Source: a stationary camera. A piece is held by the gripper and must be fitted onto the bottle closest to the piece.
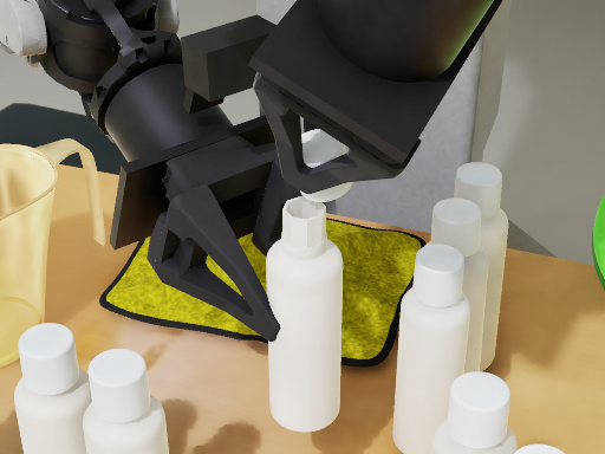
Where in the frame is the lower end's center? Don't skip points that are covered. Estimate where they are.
[326, 183]
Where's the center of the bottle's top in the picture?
[304, 208]
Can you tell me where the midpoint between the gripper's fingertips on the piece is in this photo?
[307, 163]
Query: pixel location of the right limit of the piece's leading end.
[353, 178]
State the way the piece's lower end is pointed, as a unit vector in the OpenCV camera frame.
[0.23, 0.70, 0.68]
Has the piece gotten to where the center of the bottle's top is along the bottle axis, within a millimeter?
No
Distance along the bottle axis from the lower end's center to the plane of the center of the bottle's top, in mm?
9.2 mm
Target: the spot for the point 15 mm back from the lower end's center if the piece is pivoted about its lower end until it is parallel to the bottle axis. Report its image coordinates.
[327, 155]
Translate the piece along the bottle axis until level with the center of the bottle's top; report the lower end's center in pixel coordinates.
[326, 200]
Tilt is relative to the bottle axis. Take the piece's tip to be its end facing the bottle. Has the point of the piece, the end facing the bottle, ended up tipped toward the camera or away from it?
Away from it
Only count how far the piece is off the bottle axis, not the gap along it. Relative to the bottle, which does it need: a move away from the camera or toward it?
toward
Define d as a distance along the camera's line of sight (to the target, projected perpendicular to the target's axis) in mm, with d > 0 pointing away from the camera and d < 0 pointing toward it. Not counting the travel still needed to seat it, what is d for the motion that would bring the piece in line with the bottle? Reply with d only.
-6.6
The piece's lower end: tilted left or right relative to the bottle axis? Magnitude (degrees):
13° right
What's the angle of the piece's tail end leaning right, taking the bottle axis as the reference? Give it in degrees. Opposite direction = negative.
-13
